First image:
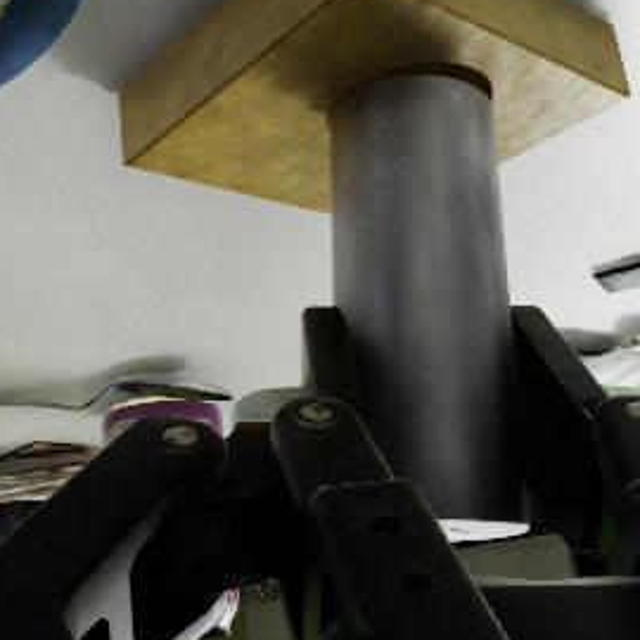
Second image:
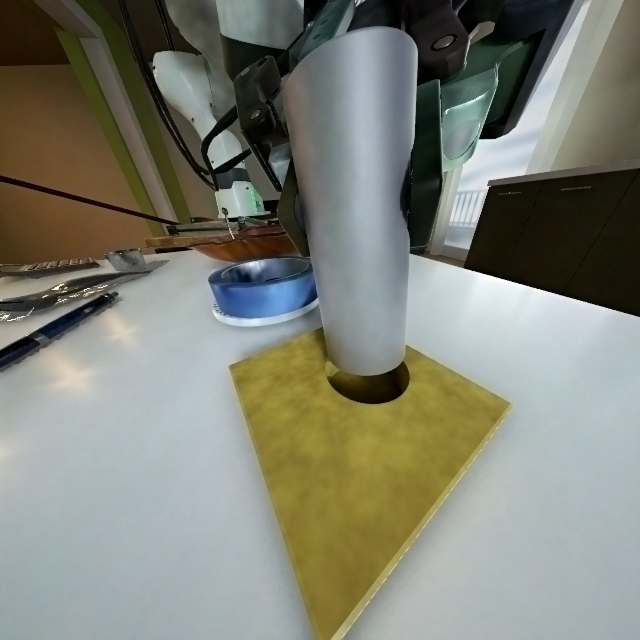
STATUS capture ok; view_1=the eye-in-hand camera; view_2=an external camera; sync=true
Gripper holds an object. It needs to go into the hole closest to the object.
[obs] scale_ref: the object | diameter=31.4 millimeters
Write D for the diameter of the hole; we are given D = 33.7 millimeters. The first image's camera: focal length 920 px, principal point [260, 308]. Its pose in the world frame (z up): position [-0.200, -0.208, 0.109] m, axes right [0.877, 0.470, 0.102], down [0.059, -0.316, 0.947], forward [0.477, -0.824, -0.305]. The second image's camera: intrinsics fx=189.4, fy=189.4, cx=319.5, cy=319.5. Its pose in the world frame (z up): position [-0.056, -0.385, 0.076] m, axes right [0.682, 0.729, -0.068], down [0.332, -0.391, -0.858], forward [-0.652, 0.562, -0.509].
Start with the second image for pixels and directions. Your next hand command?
Swing the object's tail end 6° right and 3° toward the camera, pivoting on its leading end. Move the object 0.9 mm right and 5.2 mm toward the camera. Then slide it straight in.
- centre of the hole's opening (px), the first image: [408, 109]
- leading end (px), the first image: [410, 122]
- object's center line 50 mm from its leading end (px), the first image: [423, 368]
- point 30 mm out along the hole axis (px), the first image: [432, 246]
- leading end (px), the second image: [364, 349]
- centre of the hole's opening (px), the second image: [365, 367]
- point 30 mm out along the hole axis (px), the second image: [370, 302]
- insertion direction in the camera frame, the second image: [0.07, 0.86, 0.51]
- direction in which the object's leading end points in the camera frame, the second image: [0.16, 0.88, 0.44]
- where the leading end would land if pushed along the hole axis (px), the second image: [363, 359]
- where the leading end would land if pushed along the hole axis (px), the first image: [406, 96]
